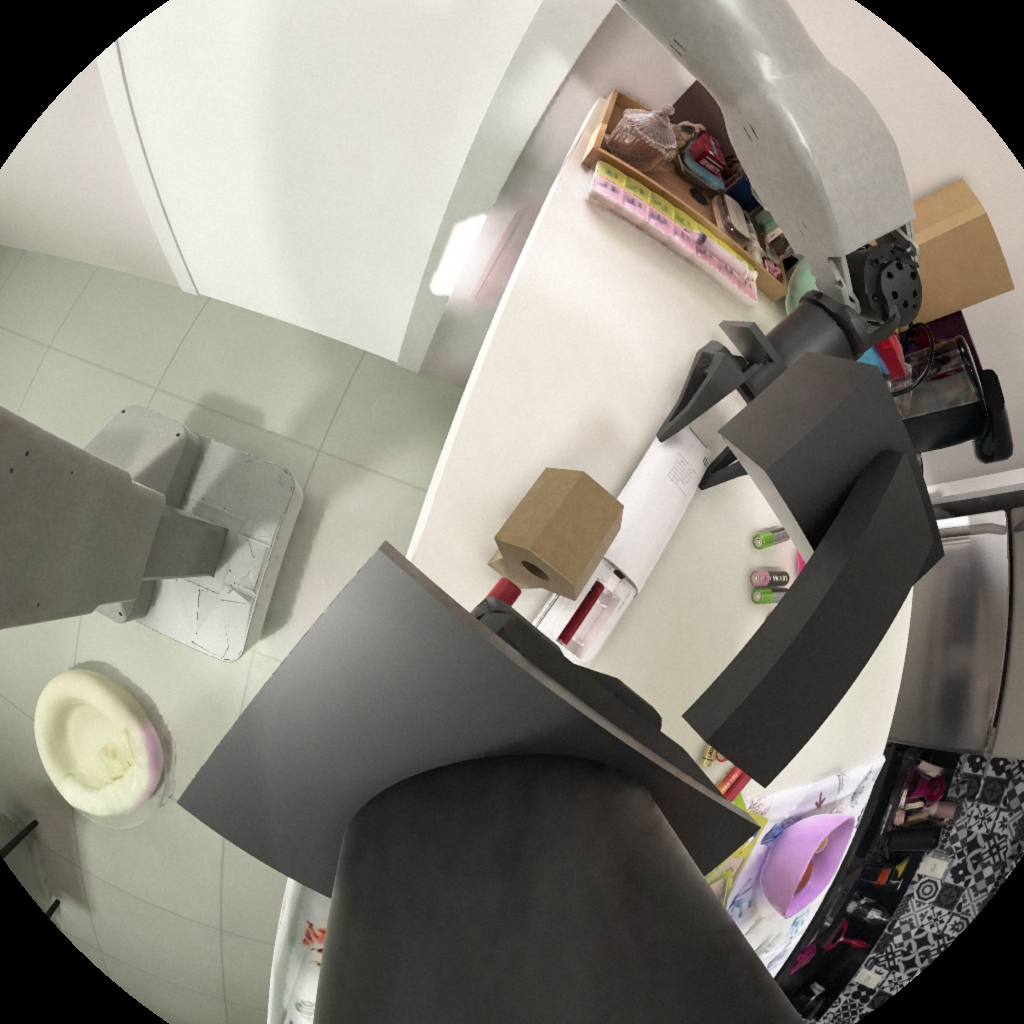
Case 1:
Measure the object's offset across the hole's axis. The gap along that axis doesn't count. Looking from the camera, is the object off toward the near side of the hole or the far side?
Near side
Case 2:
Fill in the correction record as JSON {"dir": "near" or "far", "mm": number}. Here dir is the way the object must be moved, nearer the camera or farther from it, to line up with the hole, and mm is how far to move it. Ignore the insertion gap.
{"dir": "far", "mm": 23.7}
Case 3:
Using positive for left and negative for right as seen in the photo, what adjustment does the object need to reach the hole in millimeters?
-4.8 mm
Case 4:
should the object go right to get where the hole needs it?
yes
